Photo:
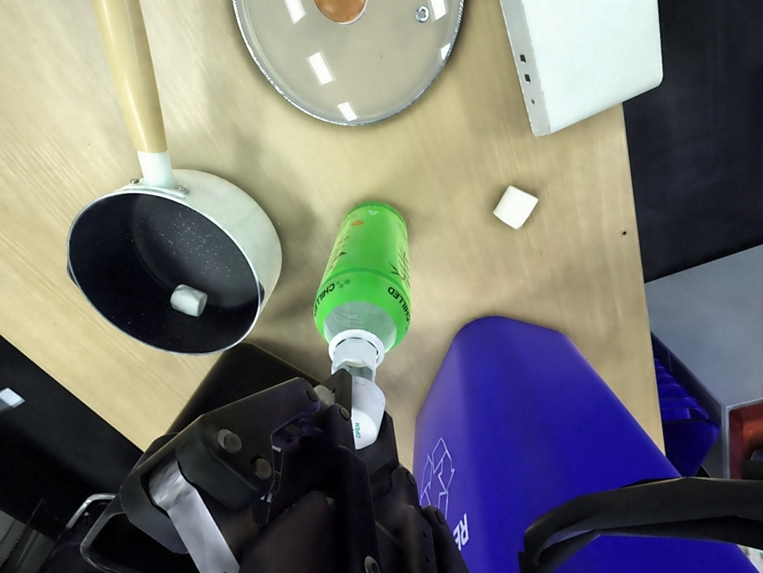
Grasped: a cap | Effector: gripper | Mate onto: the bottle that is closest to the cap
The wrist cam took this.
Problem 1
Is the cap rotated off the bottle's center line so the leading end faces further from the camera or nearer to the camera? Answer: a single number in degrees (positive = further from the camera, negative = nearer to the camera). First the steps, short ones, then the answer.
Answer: Leading end at (357, 397)
10 mm back along its center line: (352, 412)
If it were straight, that would be at (355, 412)
The difference has a component of 0.2 px nearer to the camera
At about 1.35 px/mm, that's 0.2 / 1.35 = 0.1 mm
Its back end leans asin(0.1 / 10) = 1° that way, so its leading end points further from the camera
Answer: 1

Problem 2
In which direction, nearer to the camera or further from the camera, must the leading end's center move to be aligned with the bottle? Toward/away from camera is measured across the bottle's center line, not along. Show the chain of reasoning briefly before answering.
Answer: Leading end at (357, 397), bottle at (353, 375)
Gap along the axis ≈ 8.2 mm
Pushed straight on, it lands at (359, 385)
Its miss has a component of 9.7 px further from the camera
Scale that way ≈ 1.34 px/mm
Offset = 9.7 / 1.34 = 7.2 mm
Answer: Nearer

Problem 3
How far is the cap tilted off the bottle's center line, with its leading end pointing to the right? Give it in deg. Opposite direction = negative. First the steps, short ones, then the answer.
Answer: Leading end at (357, 397)
10 mm back along its center line: (352, 412)
If it were straight, that would be at (355, 412)
The difference has a component of 3.1 px to the left
At about 1.99 px/mm, that's 3.1 / 1.99 = 1.6 mm
Its back end leans asin(1.6 / 10) = 9° that way, so its leading end points to the right
Answer: 9
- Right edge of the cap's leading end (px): (385, 404)
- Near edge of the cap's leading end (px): (360, 376)
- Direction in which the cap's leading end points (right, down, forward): [0.19, -0.47, 0.86]
